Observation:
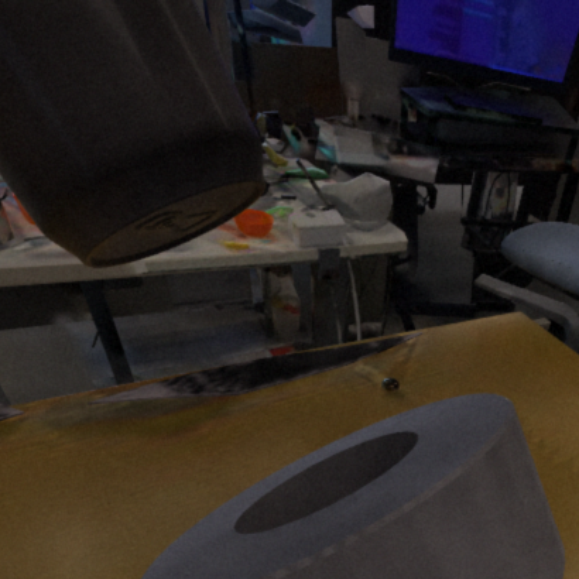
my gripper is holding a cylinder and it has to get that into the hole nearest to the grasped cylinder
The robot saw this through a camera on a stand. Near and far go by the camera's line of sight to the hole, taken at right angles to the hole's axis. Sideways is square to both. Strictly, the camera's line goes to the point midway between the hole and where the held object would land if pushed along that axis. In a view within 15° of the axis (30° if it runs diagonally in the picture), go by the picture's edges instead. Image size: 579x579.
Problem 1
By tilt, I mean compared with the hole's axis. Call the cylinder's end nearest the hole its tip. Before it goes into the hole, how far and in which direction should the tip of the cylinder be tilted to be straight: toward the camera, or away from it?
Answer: 5° toward the camera
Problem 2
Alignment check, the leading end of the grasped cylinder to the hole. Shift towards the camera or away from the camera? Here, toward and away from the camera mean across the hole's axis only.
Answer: away
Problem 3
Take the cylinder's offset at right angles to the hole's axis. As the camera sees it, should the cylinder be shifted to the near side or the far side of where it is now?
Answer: the far side
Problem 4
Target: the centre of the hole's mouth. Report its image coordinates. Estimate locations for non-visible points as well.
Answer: (327, 477)
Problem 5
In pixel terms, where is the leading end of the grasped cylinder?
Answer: (179, 226)
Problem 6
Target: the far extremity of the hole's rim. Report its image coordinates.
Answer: (318, 462)
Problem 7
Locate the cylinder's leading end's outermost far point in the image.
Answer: (188, 242)
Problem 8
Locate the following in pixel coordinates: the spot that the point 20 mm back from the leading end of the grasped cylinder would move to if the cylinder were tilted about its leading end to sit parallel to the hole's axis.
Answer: (63, 22)
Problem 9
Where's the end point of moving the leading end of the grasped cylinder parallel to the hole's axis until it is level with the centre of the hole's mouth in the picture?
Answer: (324, 482)
